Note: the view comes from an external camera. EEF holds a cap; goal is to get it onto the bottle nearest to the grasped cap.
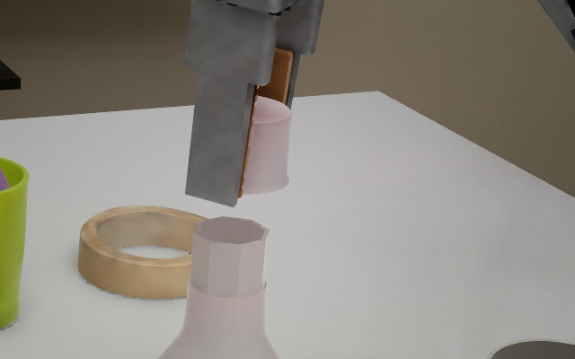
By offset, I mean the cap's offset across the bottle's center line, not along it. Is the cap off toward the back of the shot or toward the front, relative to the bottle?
Toward the front
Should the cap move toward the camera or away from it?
away
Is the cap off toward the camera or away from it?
toward
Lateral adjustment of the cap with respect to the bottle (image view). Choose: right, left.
Left
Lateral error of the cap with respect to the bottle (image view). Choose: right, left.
Right
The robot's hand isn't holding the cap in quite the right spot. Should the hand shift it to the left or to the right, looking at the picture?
It should shift it to the left.
